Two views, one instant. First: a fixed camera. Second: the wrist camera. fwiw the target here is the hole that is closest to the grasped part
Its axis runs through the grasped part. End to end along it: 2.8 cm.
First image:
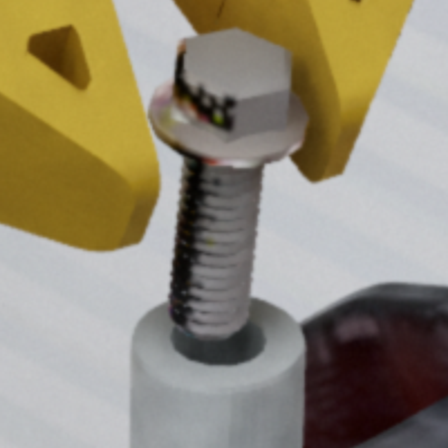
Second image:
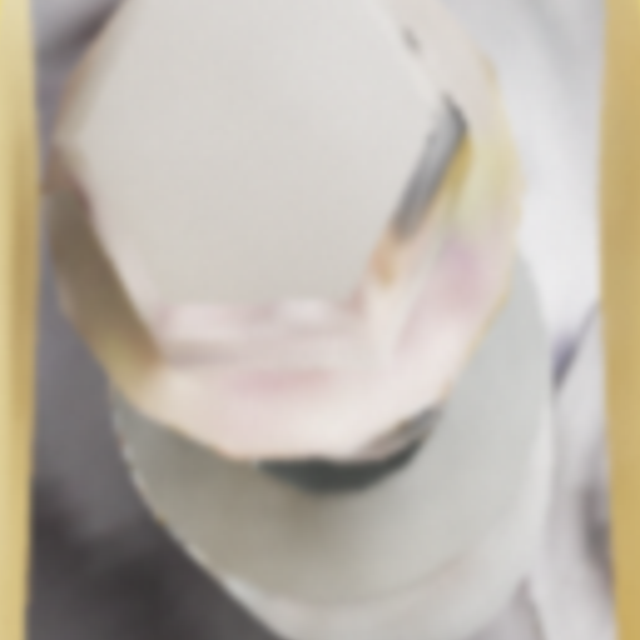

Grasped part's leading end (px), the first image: [207, 322]
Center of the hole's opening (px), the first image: [218, 339]
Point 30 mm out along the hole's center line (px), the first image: [224, 45]
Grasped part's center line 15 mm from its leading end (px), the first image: [219, 180]
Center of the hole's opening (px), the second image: [328, 357]
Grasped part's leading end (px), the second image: [356, 352]
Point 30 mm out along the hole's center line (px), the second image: [259, 189]
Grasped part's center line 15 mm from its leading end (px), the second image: [311, 249]
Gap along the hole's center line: 2.0 mm
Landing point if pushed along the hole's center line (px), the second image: [359, 360]
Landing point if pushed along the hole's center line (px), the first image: [206, 341]

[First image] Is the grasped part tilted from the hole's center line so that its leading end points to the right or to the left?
Left

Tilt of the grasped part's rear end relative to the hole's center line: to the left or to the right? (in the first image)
Right

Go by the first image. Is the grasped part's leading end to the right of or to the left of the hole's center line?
Left

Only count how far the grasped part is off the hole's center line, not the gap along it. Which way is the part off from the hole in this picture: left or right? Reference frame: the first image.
left

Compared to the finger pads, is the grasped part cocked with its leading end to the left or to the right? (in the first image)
Left

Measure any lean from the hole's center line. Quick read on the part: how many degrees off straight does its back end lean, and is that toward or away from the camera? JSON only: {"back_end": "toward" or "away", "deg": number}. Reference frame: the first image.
{"back_end": "toward", "deg": 2}

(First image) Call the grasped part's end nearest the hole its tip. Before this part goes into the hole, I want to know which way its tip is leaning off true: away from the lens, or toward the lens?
Away from the lens

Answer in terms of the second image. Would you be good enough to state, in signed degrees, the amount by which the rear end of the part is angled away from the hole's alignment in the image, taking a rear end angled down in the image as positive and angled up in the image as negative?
-3°

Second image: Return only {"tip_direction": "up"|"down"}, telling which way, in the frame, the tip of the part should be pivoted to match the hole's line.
{"tip_direction": "up"}
